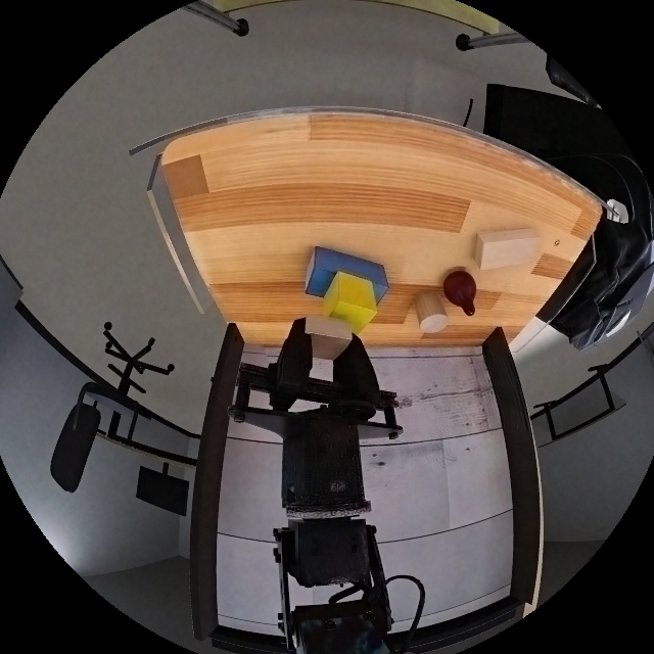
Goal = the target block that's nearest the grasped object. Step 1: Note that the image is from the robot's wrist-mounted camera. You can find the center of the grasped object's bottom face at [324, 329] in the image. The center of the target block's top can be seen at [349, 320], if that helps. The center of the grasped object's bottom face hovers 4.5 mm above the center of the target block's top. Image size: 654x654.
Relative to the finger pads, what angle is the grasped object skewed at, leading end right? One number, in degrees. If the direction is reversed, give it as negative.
0

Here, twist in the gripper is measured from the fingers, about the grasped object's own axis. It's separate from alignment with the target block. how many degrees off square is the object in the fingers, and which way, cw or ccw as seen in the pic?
9° ccw

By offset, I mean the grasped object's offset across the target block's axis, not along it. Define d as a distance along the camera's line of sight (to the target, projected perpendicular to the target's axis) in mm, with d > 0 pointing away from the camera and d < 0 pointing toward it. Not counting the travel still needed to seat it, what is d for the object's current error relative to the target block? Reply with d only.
4.5

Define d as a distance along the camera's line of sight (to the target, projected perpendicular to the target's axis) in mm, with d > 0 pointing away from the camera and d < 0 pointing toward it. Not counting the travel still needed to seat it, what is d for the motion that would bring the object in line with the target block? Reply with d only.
-4.5

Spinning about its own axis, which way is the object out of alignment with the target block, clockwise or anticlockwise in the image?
It's out anticlockwise.

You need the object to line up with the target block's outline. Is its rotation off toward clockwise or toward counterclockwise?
It's off toward counterclockwise.
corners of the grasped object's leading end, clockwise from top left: [306, 312], [351, 320], [338, 343], [299, 337]
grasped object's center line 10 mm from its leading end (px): [323, 342]
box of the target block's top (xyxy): [322, 300, 378, 336]
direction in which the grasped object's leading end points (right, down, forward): [0.02, -0.81, 0.58]
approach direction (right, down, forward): [0.01, -0.80, 0.60]
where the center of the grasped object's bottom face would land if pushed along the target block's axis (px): [324, 324]
